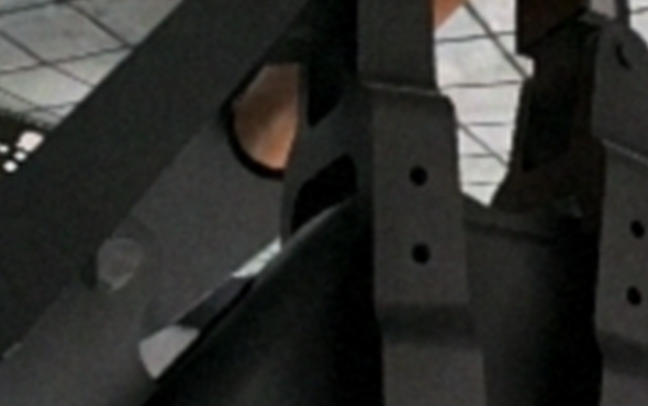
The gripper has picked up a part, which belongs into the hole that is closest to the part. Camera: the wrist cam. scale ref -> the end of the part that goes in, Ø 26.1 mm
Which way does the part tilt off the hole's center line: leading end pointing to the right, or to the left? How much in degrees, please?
0°
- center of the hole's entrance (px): (277, 128)
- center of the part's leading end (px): (278, 124)
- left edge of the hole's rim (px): (226, 119)
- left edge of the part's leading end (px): (233, 116)
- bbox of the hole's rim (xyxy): [226, 80, 325, 180]
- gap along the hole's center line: 3.0 mm
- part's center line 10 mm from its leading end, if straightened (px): (290, 113)
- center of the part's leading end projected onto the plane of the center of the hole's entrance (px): (274, 127)
